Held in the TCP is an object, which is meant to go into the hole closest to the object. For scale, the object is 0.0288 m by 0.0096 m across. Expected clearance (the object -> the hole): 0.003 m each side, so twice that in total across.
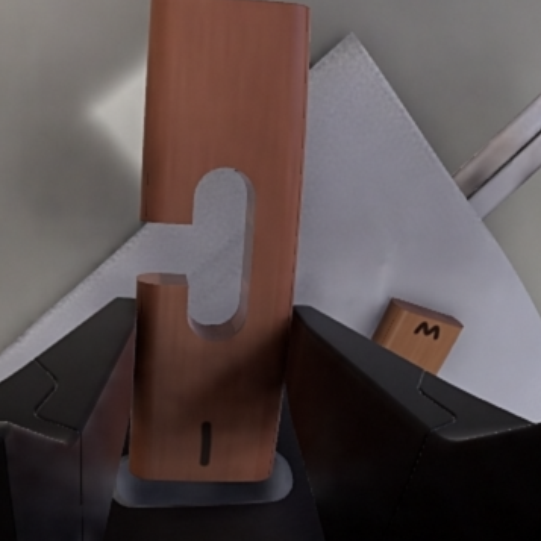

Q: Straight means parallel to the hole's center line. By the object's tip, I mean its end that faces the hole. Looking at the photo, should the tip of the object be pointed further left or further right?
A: It should be pointed further right.
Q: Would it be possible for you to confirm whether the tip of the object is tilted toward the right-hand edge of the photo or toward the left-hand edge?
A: It is tilted toward the left-hand edge.
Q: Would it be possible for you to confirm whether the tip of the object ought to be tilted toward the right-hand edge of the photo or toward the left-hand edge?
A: It ought to be tilted toward the right-hand edge.
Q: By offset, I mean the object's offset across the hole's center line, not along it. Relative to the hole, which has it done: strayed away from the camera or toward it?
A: toward
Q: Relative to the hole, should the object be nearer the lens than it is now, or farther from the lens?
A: Farther
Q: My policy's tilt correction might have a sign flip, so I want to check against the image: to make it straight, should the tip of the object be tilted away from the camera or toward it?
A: The tip should be tilted away from the camera.
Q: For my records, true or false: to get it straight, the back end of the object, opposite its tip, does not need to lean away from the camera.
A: True
